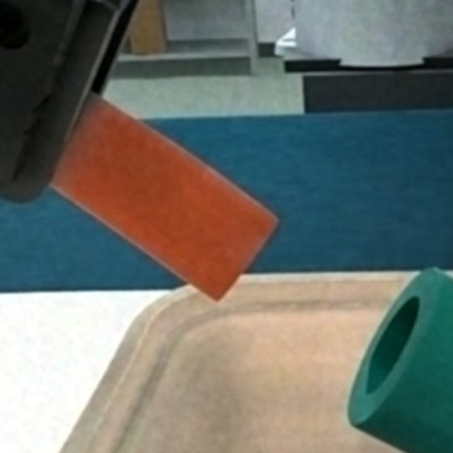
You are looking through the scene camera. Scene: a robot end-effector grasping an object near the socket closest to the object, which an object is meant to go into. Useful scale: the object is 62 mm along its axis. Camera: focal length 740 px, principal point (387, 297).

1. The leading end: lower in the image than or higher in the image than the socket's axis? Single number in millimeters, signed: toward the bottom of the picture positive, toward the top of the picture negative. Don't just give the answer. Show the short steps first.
Leading end at (249, 261), socket at (390, 344)
Gap along the axis ≈ 31.0 mm
Pushed straight in, it lands at (392, 337)
Its miss has a component of 7.2 px toward the top of the picture
Scale that way ≈ 5.17 px/mm
Offset = 7.2 / 5.17 = 1.4 mm
=> -1.4
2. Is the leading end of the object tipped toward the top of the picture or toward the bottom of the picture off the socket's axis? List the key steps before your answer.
Leading end at (249, 261)
30 mm back along its center line: (107, 163)
If it were straight, that would be at (97, 180)
The difference has a component of 19.4 px toward the top of the picture
At about 5.66 px/mm, that's 19.4 / 5.66 = 3.4 mm
Its tail end leans asin(3.4 / 30) = 7° that way, so its leading end points toward the bottom of the picture
=> Down
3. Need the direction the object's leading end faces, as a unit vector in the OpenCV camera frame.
[0.80, 0.56, 0.22]
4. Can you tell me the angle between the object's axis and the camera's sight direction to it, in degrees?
88 degrees
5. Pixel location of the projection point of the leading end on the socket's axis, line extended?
(245, 268)
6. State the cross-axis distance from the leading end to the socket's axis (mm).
1.7 mm
